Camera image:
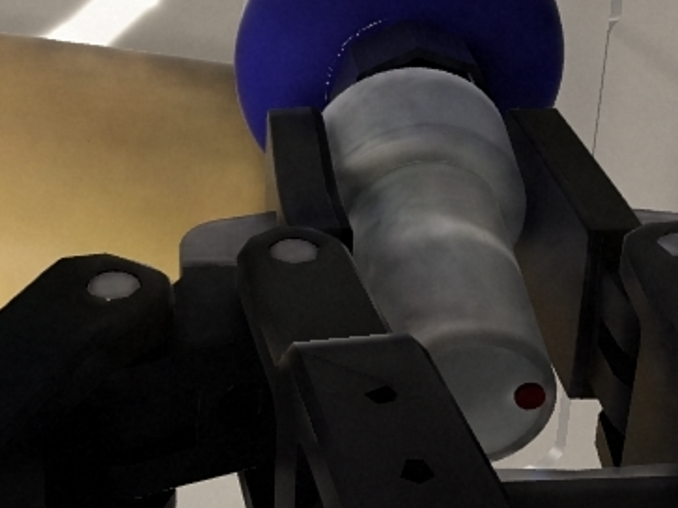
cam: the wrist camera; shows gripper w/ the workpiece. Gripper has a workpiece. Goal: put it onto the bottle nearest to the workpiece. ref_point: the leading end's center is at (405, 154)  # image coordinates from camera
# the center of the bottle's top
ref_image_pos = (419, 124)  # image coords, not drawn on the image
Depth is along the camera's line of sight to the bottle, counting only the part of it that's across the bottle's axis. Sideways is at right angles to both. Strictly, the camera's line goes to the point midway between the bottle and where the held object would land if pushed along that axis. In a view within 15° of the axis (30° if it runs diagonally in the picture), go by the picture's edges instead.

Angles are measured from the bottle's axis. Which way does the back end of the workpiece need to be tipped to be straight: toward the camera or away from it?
The back end needs to be tipped toward the camera.
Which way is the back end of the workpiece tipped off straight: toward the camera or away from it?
The back end is tipped away from the camera.
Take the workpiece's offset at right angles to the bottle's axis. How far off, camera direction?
2.6 mm too far from the camera.
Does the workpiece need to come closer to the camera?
Yes.
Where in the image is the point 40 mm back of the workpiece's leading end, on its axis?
(468, 353)
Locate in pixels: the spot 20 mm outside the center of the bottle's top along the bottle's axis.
(445, 188)
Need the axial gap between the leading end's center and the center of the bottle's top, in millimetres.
2.2 mm
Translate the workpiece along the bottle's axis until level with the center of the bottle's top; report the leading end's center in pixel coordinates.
(403, 148)
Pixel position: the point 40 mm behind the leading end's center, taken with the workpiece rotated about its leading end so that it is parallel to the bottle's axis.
(461, 310)
